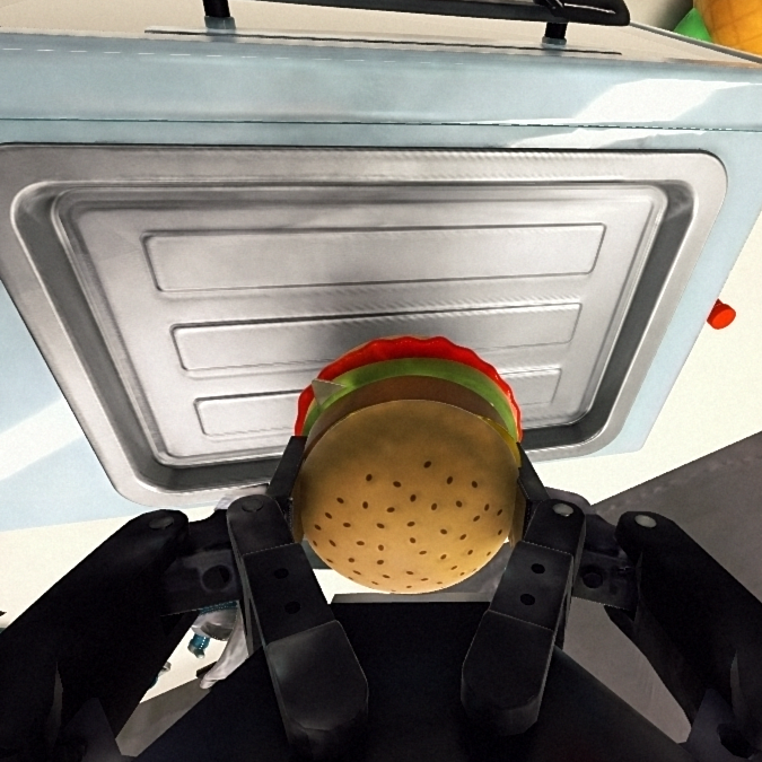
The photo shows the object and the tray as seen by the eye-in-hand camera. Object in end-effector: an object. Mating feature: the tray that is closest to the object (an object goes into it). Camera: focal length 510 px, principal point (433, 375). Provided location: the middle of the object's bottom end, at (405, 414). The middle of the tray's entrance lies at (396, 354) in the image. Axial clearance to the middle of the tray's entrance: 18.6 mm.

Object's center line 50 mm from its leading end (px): (406, 515)
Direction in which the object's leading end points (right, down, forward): [-0.05, -0.52, 0.85]
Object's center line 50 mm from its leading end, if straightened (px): (433, 531)
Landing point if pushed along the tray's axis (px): (398, 381)
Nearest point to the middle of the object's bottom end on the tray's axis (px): (404, 386)

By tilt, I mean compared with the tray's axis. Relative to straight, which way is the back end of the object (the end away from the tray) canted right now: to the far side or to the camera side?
Camera side

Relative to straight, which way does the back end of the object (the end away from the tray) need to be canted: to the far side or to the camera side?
Far side

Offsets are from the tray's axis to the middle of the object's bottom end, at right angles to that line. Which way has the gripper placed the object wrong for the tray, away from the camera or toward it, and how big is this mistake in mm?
Away from the camera, 13.8 mm.

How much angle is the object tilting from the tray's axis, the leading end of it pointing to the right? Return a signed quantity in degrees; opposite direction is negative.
7
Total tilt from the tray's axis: 14°
